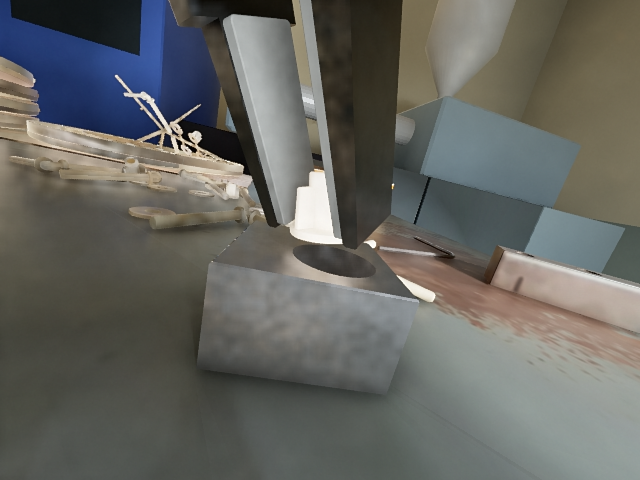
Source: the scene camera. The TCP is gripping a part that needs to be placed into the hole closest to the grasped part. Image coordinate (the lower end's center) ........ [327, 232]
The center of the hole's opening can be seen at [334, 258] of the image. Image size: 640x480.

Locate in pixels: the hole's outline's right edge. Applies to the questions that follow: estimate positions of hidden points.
[375, 269]
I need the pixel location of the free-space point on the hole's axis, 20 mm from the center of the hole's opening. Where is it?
[349, 198]
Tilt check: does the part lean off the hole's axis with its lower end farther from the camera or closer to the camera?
farther
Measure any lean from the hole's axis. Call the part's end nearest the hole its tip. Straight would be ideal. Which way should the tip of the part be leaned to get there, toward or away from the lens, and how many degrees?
Toward the lens, 3°
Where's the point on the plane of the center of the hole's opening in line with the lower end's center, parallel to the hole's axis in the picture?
[321, 256]
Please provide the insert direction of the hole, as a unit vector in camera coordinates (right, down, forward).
[-0.22, 0.94, 0.25]
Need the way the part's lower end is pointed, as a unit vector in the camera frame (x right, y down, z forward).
[-0.04, 0.96, 0.29]
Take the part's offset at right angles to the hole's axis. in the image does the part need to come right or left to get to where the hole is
right
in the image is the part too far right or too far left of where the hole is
too far left
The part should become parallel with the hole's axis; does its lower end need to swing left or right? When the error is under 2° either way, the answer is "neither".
left
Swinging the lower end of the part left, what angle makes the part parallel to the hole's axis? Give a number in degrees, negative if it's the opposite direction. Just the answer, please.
+10
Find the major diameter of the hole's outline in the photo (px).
86 px
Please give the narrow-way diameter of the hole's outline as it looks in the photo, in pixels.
26 px
